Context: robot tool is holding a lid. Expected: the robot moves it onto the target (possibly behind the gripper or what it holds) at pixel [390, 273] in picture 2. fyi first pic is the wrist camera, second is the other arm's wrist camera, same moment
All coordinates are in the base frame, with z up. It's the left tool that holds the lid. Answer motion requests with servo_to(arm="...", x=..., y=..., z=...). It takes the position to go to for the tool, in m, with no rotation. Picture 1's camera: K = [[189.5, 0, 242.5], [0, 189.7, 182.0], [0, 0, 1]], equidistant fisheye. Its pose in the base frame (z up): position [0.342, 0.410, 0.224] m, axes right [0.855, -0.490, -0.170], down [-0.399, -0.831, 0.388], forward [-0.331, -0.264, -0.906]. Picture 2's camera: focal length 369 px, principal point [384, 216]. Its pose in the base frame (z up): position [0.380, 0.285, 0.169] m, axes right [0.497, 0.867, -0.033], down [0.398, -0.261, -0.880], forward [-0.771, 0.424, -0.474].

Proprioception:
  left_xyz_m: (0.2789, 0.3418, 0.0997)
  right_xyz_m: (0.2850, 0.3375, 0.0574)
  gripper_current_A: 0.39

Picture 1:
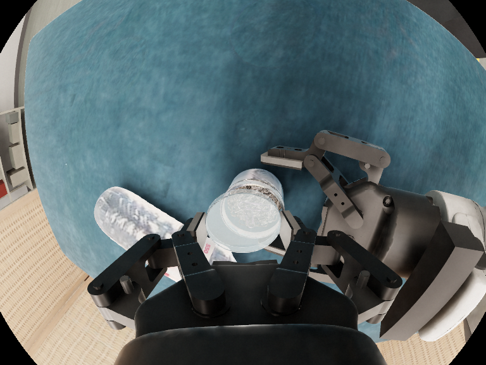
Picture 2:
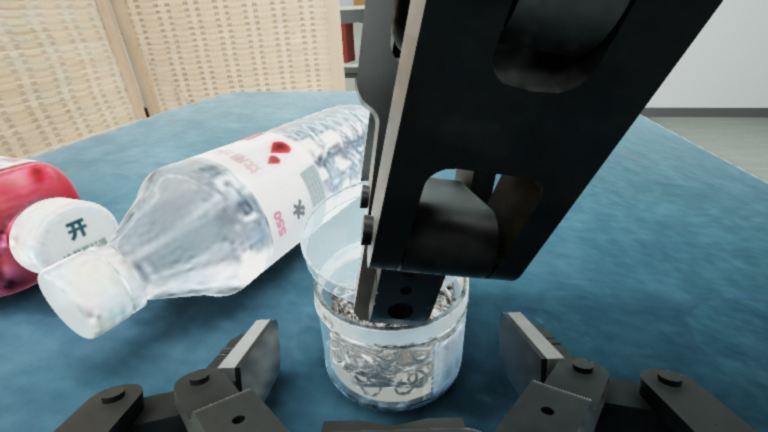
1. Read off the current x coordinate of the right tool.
0.2850
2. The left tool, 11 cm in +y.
servo_to(arm="left", x=0.2789, y=0.4518, z=0.0997)
